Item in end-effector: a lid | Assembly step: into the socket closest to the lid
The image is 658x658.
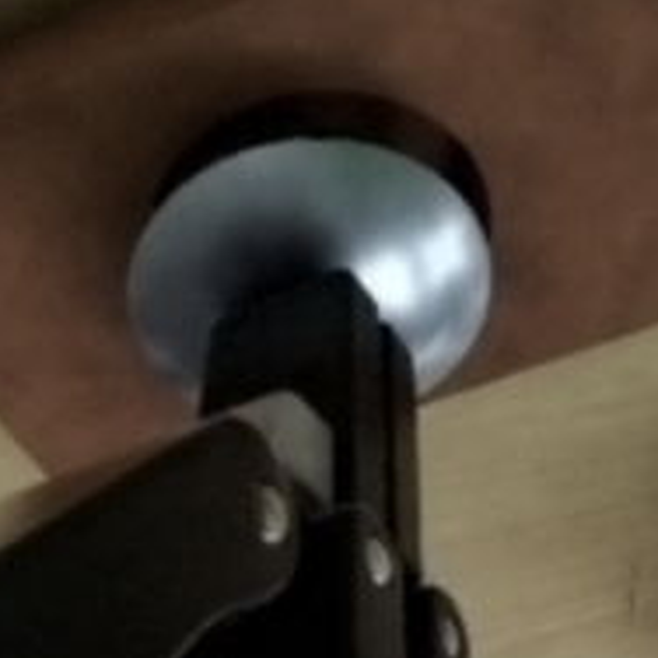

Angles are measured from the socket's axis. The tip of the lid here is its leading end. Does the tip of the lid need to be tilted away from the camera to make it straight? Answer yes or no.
no

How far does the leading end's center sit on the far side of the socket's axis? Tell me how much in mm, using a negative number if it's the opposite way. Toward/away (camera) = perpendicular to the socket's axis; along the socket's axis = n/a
-0.8
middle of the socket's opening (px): [320, 243]
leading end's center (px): [306, 267]
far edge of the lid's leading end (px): [324, 383]
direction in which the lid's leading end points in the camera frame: [-0.07, -0.62, 0.78]
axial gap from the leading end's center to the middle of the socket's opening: 6.0 mm
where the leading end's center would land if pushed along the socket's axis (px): [303, 242]
